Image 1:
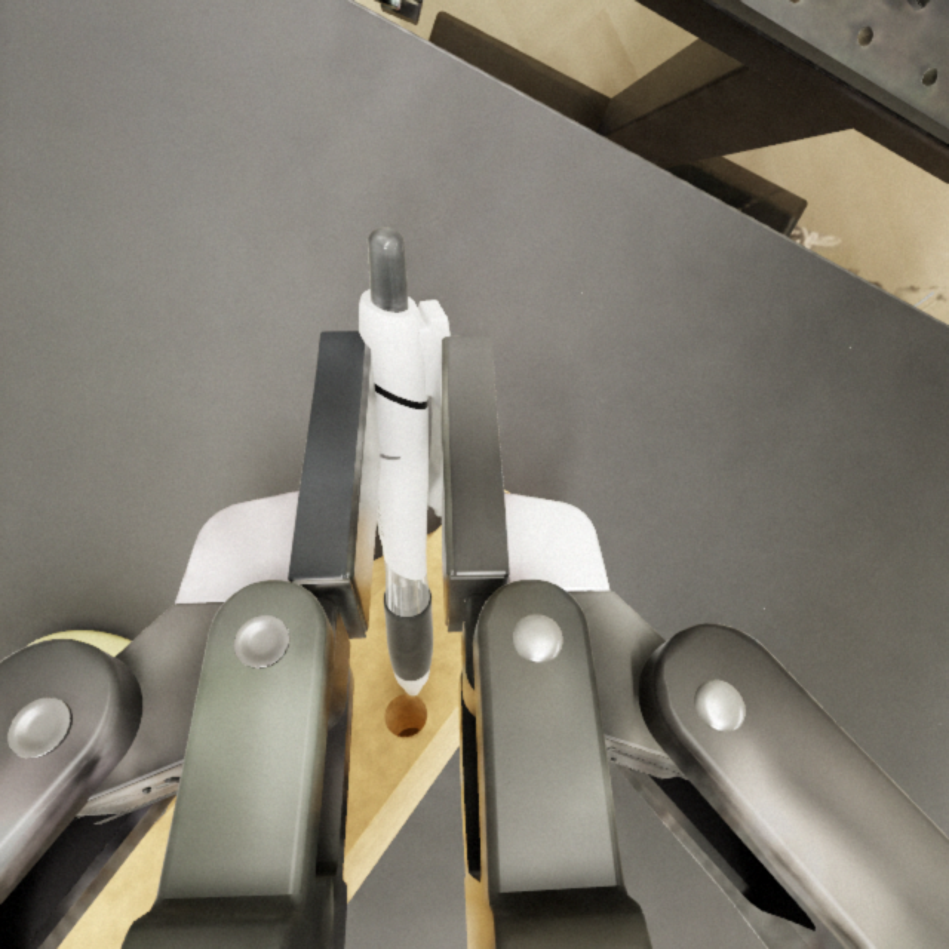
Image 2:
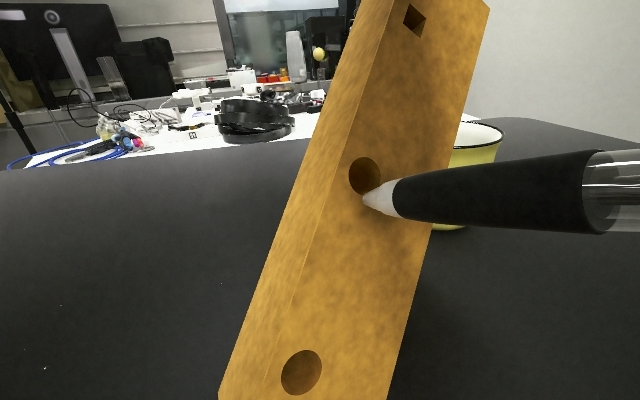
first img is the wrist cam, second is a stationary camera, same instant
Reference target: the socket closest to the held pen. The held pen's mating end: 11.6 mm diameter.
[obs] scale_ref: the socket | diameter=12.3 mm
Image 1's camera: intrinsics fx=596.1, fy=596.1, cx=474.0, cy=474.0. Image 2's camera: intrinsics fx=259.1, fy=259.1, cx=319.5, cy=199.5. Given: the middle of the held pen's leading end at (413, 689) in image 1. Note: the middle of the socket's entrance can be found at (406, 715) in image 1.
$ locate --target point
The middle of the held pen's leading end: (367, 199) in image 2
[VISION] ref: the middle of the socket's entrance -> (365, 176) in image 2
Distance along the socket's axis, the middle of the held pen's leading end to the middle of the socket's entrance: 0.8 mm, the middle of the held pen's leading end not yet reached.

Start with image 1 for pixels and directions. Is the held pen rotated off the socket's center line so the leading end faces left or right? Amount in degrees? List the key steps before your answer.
Leading end at (413, 689)
50 mm back along its center line: (408, 604)
If it were straight, that would be at (402, 601)
The difference has a component of 5.6 px right
At about 4.35 px/mm, that's 5.6 / 4.35 = 1.3 mm
Its rear end leans asin(1.3 / 50) = 1° that way, so its leading end points left
=> left, 1°
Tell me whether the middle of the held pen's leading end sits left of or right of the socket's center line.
right
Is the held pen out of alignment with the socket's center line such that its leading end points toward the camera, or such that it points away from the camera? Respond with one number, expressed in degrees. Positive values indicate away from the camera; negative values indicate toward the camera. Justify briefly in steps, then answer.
If it were straight, the held pen would be seen about 23° from end-on
It's seen about 22° from end-on
Its rear end leans 23 - 22 = 1° toward the camera, so its leading end points away from the camera
=> 1
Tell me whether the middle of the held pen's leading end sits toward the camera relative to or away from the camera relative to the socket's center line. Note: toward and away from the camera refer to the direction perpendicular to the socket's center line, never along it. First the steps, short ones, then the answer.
Image 1: leading end at (413, 689), socket at (406, 715)
Image 2: leading end at (367, 199), socket at (365, 176)
Let g be the gap along the axis, d the offset away from image 1's camera, and s the offset to the right in image 1
s ≈ 3.1 mm
In image 1 it looks 6.4 mm out along the axis: 0.36 g + 0.93 d - 0.02 s = 6.4
In image 2 it looks -0.4 mm out along the axis: 0.58 g + 0.24 d - 0.78 s = -0.4
Solving: g = 0.7 mm, d = 6.7 mm
=> away
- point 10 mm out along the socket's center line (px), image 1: (403, 701)
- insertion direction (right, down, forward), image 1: [-0.02, 0.68, 0.74]
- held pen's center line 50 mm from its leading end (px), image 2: (570, 192)
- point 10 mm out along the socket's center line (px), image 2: (385, 173)
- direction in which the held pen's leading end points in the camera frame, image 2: [-0.39, 0.02, 0.92]
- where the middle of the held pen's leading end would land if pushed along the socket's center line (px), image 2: (365, 199)
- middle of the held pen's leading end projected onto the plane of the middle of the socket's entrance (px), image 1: (413, 690)
